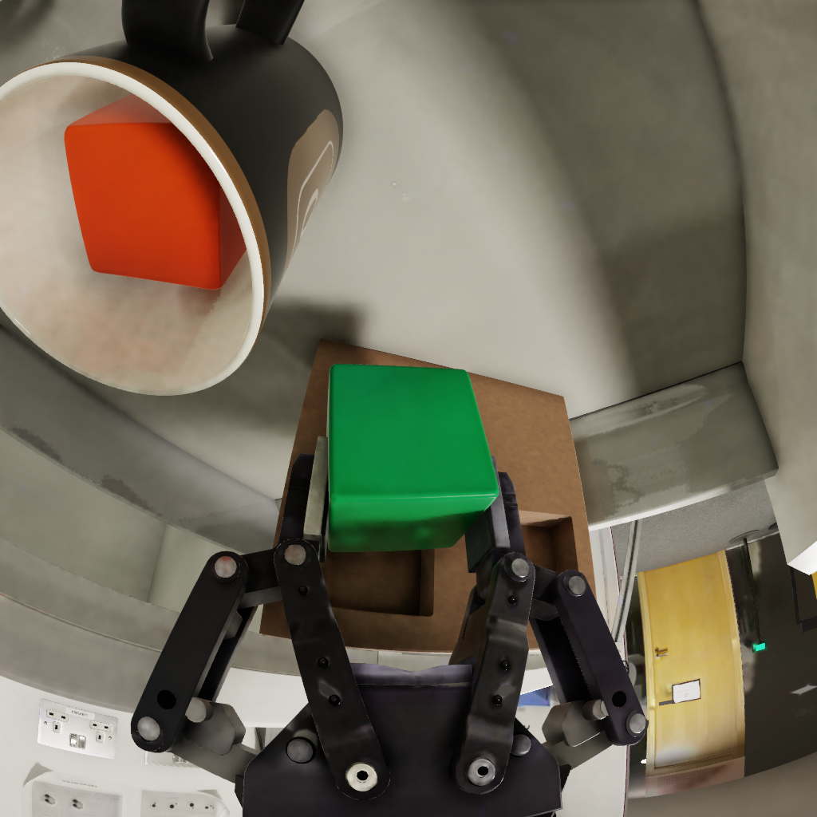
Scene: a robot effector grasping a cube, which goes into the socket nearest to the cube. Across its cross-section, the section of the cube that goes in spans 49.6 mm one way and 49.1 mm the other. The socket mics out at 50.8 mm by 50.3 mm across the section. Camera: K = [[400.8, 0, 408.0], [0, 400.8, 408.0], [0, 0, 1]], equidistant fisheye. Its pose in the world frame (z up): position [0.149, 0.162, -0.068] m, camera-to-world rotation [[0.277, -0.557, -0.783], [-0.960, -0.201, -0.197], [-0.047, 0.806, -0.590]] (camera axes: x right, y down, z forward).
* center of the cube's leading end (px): (386, 493)
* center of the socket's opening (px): (374, 548)
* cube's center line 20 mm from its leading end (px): (394, 470)
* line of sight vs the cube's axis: 27°
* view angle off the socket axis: 19°
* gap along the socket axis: 4 mm
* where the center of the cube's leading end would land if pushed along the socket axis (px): (384, 497)

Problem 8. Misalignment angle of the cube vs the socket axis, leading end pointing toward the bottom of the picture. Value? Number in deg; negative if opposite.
2

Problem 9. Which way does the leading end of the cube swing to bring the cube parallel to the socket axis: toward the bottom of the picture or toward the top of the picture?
up

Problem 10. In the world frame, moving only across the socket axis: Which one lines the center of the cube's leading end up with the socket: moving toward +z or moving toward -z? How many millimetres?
22 mm +z

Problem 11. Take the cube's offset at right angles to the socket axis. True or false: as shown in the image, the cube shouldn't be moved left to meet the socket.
False

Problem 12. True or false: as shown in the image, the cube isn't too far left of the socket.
True

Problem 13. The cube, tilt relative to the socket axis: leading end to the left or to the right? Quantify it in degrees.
6° right

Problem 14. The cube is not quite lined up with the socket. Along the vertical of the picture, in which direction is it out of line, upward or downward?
Upward

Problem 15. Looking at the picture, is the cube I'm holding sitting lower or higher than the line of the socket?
higher

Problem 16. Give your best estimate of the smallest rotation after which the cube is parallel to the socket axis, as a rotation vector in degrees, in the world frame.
[0, -2, -6]

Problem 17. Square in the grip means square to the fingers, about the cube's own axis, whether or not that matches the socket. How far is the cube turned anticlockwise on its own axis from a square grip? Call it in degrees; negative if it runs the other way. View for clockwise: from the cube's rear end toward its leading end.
7

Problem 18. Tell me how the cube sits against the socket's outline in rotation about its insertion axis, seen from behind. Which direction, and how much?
Counterclockwise, 9 degrees

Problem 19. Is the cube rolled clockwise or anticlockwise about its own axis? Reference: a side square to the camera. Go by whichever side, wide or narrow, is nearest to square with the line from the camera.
anticlockwise

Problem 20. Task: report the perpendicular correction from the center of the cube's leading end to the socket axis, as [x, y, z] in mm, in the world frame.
[0.0, 2.5, 22.4]
